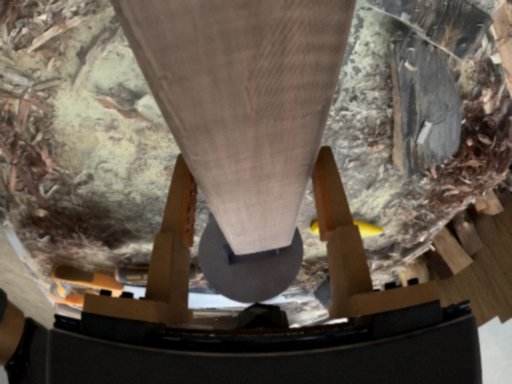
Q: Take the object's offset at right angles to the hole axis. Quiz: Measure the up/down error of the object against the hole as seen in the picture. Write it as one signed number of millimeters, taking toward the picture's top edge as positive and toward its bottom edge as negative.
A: +4 mm

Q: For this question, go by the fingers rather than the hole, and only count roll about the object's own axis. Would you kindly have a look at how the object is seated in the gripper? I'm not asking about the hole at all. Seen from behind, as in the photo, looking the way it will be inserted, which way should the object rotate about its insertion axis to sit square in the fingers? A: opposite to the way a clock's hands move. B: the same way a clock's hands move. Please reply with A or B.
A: B

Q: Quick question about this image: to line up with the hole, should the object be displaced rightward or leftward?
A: It should be displaced leftward.

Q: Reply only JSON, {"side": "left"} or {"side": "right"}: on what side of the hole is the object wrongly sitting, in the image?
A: {"side": "right"}

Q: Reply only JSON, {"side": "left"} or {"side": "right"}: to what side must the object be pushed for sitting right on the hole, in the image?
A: {"side": "left"}
